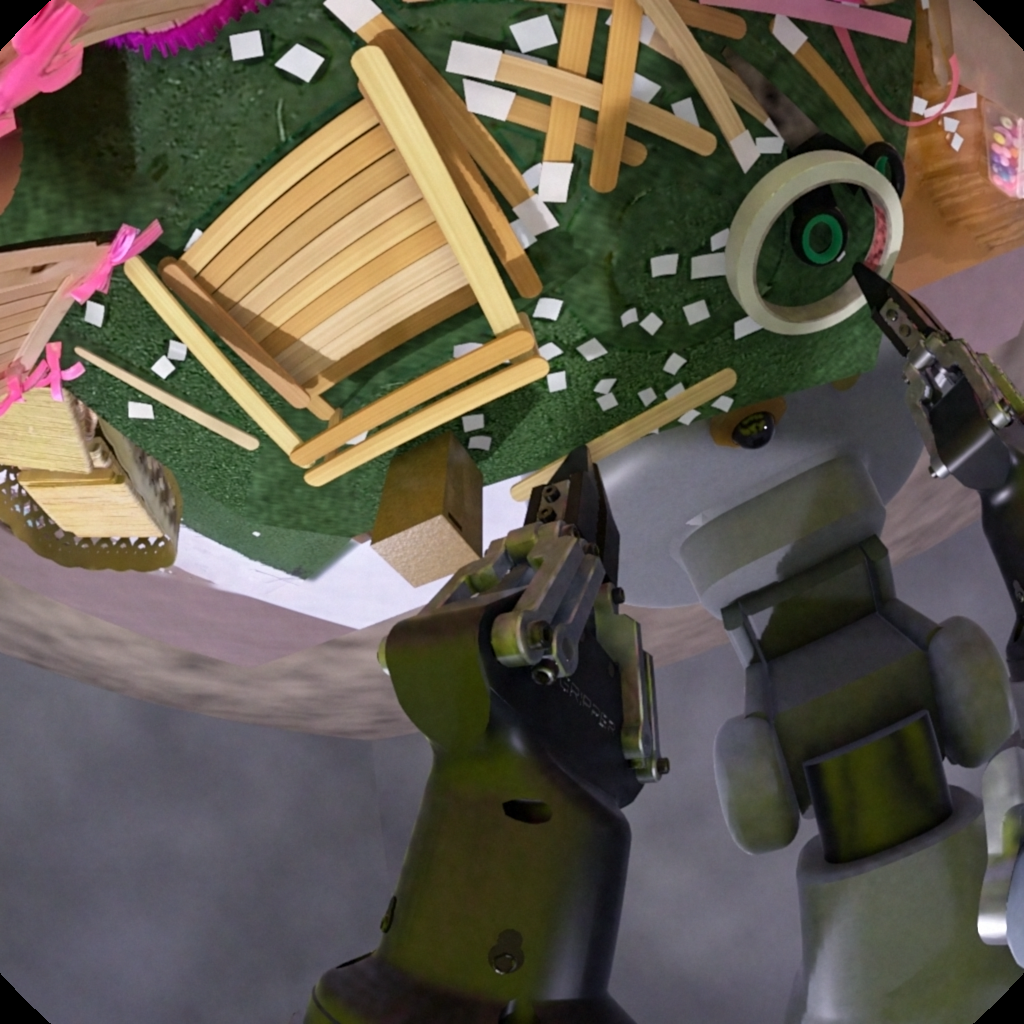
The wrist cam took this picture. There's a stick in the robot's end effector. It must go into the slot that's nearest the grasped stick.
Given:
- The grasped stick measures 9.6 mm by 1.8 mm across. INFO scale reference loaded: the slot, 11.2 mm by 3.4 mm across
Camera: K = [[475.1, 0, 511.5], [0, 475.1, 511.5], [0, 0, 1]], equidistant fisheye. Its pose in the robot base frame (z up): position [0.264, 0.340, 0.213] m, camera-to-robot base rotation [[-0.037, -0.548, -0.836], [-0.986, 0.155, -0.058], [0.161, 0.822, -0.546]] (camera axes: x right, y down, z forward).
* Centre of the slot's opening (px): [455, 522]
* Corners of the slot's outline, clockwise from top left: [448, 511], [462, 527], [462, 533], [448, 516]
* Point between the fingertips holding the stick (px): [586, 452]
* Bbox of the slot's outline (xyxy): [448, 511, 462, 533]
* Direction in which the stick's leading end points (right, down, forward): [-0.87, 0.48, 0.13]
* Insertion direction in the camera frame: [-0.89, 0.36, 0.29]
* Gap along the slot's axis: 26.6 mm
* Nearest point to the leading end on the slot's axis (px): [510, 498]
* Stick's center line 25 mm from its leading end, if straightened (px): [566, 474]

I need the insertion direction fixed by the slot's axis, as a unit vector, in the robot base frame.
[-0.41, 0.91, 0.00]

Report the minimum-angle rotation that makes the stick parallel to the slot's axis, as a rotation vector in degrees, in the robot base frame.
[-10, -4, 4]

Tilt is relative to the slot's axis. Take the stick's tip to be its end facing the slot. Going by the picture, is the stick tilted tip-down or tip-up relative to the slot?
tip-down

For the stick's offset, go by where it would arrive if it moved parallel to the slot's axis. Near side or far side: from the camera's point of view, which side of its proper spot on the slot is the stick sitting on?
Far side

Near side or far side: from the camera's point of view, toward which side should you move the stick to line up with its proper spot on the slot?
Near side

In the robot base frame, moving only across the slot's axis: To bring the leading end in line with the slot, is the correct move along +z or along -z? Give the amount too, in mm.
1.5 mm +z

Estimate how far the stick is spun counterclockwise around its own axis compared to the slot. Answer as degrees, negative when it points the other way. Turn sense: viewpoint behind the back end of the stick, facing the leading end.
+2

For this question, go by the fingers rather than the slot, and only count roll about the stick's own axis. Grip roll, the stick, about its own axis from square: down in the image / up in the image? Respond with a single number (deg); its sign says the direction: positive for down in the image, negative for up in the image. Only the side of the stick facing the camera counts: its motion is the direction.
+9

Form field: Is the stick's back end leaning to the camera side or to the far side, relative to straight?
The back end leans 9° to the far side.
